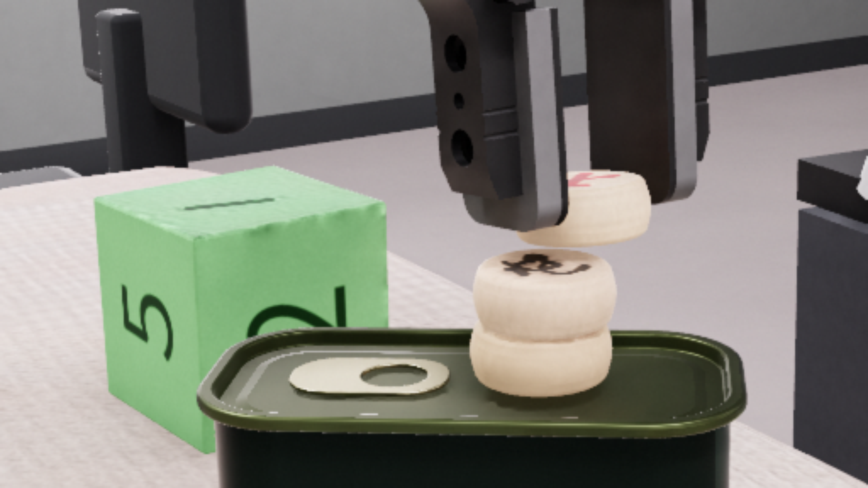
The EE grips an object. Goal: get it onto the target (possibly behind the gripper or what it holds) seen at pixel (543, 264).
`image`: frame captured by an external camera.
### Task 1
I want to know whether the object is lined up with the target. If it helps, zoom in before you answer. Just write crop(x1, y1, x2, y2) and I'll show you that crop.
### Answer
crop(420, 40, 760, 380)
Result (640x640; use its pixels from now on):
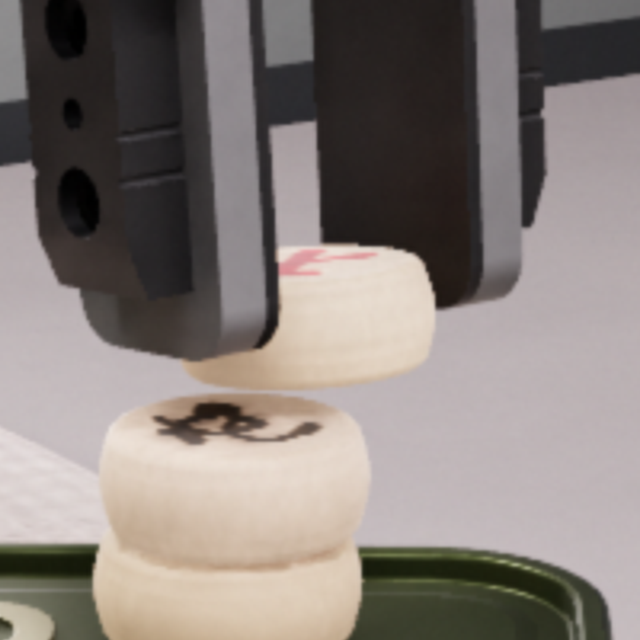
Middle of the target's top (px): x=233, y=423
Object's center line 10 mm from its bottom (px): x=300, y=264
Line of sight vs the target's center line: 74 degrees
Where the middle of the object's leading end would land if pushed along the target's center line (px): x=306, y=386
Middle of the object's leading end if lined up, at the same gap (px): x=232, y=404
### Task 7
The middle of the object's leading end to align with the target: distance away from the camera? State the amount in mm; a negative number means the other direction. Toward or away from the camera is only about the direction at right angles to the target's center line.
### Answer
-12.3
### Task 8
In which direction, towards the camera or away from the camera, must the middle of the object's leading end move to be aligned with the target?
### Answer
Towards
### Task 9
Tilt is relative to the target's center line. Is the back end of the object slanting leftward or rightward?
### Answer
It slants leftward.
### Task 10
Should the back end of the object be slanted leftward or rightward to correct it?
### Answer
It should be slanted rightward.
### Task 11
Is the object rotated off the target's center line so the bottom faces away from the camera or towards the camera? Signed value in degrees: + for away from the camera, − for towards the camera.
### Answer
-4
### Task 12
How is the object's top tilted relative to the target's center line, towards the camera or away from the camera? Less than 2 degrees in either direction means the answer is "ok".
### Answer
Away
